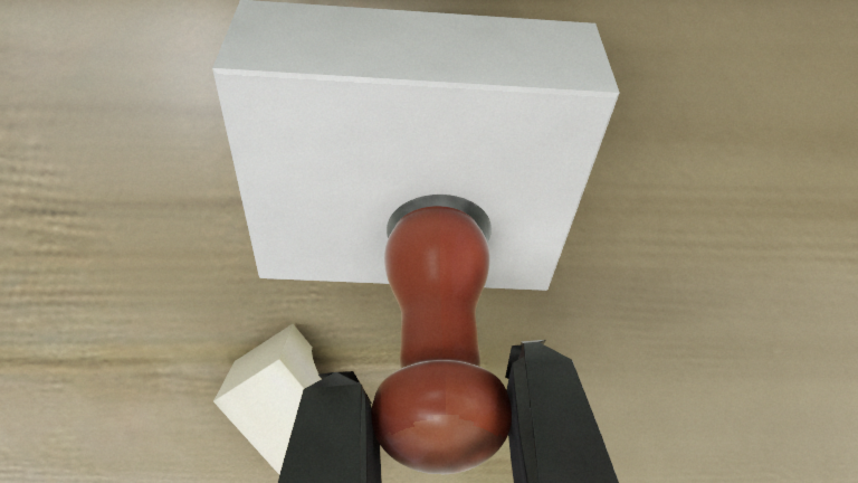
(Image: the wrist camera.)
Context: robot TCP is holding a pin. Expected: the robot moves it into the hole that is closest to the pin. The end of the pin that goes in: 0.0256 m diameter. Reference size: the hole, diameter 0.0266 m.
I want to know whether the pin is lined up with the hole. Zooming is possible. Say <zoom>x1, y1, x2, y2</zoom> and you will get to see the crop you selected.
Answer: <zoom>200, 3, 680, 483</zoom>
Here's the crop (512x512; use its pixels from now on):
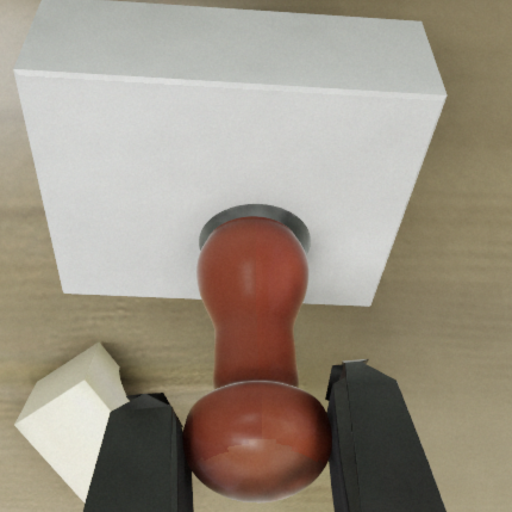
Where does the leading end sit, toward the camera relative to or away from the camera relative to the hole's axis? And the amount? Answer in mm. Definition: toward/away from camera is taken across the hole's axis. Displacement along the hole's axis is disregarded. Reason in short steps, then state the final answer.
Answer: Leading end at (251, 246), hole at (254, 243)
Gap along the axis ≈ 1.4 mm
Pushed straight in, it lands at (251, 242)
Its miss has a component of 1.7 px toward the camera
Scale that way ≈ 2.83 px/mm
Offset = 1.7 / 2.83 = 0.6 mm
So: 0.6 mm toward
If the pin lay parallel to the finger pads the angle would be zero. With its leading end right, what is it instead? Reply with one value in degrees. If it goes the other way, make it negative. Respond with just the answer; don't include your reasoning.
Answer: 3
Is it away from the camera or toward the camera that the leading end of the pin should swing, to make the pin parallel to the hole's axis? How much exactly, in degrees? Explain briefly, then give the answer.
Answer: If it were straight, the pin would be seen about 48° from end-on
It's seen about 49° from end-on
Its tail end leans 49 - 48 = 1° away from the camera, so its leading end points toward the camera
So: 1° away
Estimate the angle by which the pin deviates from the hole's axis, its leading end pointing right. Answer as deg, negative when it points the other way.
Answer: -1
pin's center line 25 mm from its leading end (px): (254, 337)
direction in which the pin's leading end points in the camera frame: [-0.01, -0.77, 0.64]
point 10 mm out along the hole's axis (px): (255, 276)
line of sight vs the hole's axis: 48°
